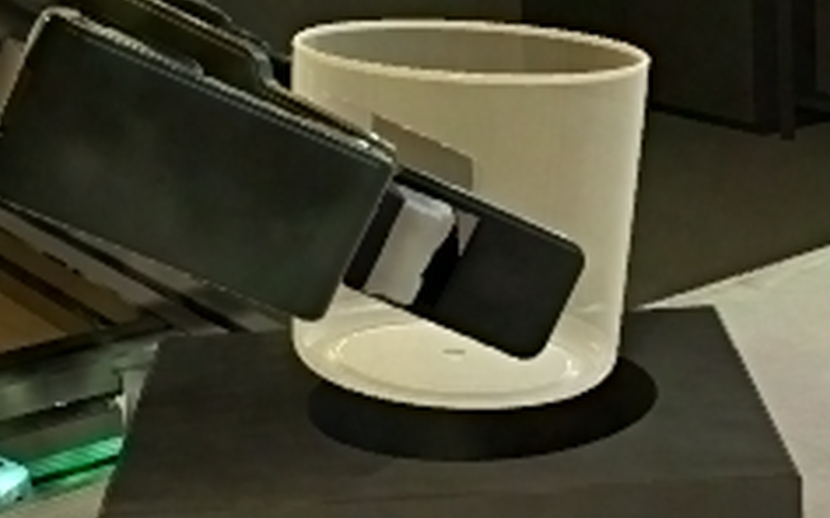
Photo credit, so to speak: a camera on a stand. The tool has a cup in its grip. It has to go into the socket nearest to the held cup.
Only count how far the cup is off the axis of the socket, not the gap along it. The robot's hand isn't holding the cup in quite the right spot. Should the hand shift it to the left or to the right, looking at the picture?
It should shift it to the right.
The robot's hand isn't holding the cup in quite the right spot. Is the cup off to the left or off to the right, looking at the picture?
It's off to the left.
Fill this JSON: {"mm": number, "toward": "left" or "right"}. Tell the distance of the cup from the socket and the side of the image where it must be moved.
{"mm": 4.7, "toward": "right"}
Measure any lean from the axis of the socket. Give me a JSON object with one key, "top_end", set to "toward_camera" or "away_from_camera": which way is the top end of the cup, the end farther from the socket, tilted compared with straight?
{"top_end": "away_from_camera"}
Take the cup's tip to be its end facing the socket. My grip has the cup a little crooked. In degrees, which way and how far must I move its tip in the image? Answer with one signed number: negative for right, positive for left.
-6°
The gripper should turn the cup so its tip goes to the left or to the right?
So the tip goes to the right.
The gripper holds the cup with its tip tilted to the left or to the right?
The tip is tilted to the left.
